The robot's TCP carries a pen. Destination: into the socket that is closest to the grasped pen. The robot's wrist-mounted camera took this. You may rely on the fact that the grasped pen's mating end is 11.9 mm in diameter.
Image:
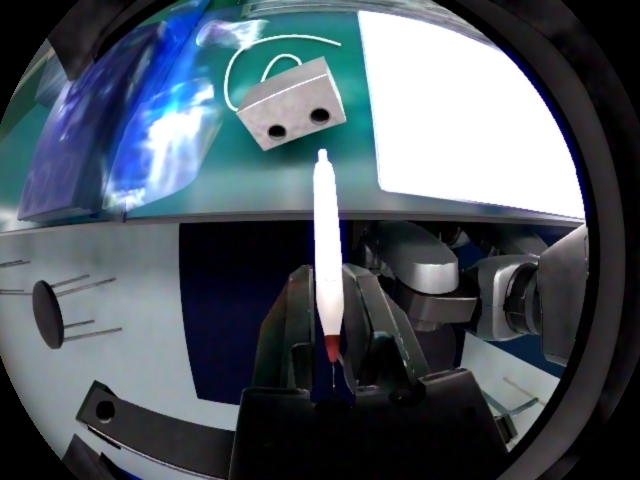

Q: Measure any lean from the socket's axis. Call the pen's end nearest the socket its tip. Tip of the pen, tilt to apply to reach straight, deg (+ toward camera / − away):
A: -2.3°

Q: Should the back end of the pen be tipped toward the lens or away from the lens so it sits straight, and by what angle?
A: Toward the lens, 2.3°

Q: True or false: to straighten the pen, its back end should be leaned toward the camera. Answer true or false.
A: true

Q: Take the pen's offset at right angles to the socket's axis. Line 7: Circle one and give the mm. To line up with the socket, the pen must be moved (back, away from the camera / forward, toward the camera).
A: Forward, toward the camera, 5.7 mm

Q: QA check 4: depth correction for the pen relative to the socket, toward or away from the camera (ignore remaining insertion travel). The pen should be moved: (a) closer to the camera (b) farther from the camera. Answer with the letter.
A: a
